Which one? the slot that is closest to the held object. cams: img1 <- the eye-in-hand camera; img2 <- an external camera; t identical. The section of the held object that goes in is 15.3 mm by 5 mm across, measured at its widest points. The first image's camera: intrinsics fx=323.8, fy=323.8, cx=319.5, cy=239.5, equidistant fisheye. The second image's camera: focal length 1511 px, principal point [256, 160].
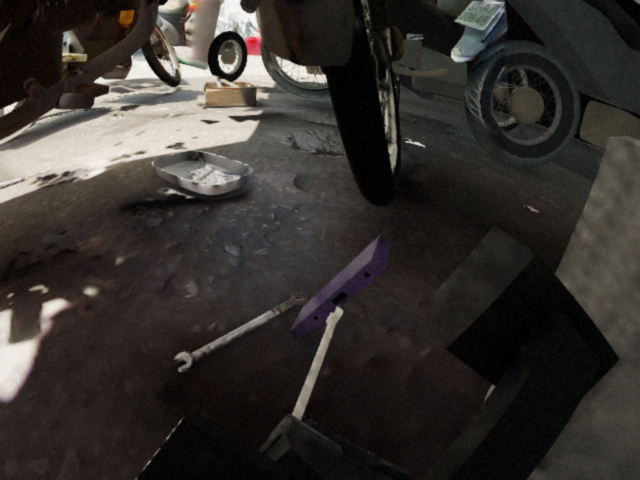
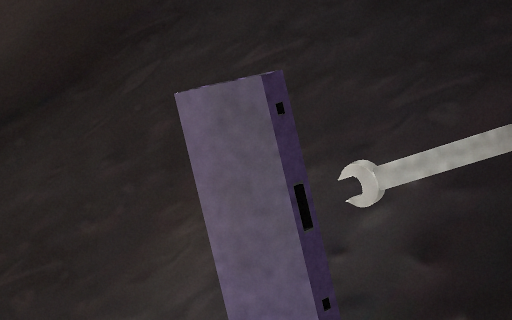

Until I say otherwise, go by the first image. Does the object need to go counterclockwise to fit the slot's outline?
No

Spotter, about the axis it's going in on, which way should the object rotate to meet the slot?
Clockwise

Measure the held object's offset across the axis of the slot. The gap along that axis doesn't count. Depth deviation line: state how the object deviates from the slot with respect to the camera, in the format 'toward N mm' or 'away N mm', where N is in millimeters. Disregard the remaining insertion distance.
toward 3.6 mm

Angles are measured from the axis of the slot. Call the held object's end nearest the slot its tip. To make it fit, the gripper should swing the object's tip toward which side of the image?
Right

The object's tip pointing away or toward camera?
away

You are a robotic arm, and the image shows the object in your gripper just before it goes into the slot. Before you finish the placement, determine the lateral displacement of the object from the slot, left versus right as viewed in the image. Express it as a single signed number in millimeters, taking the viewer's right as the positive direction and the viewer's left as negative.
+1.8 mm
